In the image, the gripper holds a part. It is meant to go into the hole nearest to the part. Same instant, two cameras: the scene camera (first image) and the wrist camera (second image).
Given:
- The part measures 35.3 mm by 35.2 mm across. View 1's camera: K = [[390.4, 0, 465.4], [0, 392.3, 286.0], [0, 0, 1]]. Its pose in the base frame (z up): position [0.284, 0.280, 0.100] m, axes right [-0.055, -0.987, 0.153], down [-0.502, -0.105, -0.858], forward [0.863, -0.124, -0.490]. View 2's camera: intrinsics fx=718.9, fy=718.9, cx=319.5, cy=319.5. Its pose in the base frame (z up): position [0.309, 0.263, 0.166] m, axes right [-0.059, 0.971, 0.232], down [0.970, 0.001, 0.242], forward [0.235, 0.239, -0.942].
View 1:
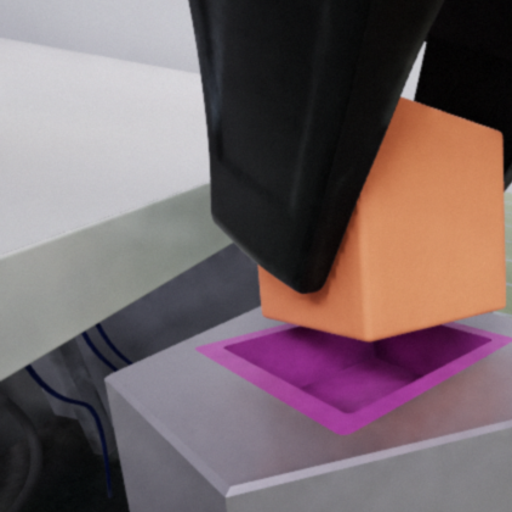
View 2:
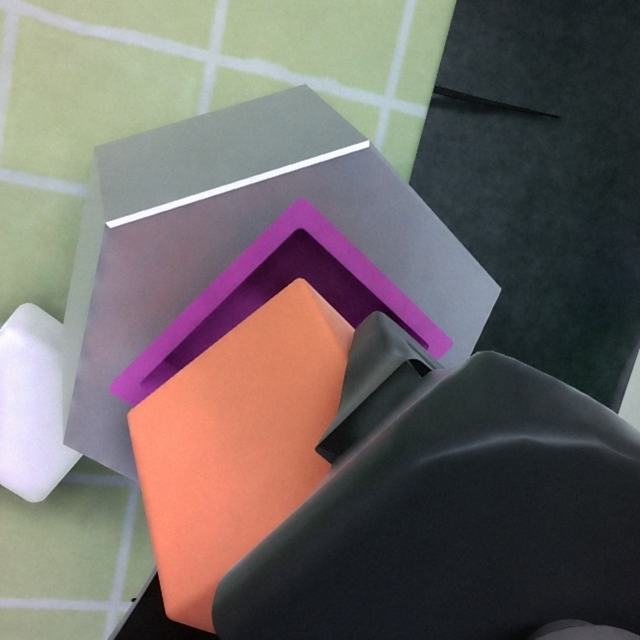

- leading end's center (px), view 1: (387, 313)
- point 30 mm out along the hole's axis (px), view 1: (361, 188)
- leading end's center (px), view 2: (276, 395)
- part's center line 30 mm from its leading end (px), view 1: (380, 161)
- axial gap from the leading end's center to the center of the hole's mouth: 5 mm

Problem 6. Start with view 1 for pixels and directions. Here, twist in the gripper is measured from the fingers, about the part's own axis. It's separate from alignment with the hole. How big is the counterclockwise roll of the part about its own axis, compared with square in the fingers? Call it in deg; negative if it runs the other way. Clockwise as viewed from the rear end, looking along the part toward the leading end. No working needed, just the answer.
-10.3

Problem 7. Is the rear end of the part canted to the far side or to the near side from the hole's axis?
far side

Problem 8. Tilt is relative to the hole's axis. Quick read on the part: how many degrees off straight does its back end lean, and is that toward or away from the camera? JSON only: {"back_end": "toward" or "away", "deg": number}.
{"back_end": "away", "deg": 7.6}
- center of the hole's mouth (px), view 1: (365, 343)
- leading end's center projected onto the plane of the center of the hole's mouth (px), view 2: (268, 376)

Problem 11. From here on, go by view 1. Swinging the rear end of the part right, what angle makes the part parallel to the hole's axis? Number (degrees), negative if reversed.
1.8

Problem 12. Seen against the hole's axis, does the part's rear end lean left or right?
left
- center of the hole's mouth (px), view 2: (292, 365)
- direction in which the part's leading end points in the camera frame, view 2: [-0.32, -0.61, 0.72]
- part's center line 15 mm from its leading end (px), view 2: (303, 462)
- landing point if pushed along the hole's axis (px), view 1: (388, 339)

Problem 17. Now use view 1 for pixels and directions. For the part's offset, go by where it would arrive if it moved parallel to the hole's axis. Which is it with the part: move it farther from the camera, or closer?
Move it closer to the camera, 1 mm.

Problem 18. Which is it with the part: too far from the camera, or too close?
Too far from the camera, 1 mm.
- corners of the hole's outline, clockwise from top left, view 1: (221, 347), (373, 306), (494, 339), (349, 415)
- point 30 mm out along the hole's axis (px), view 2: (349, 485)
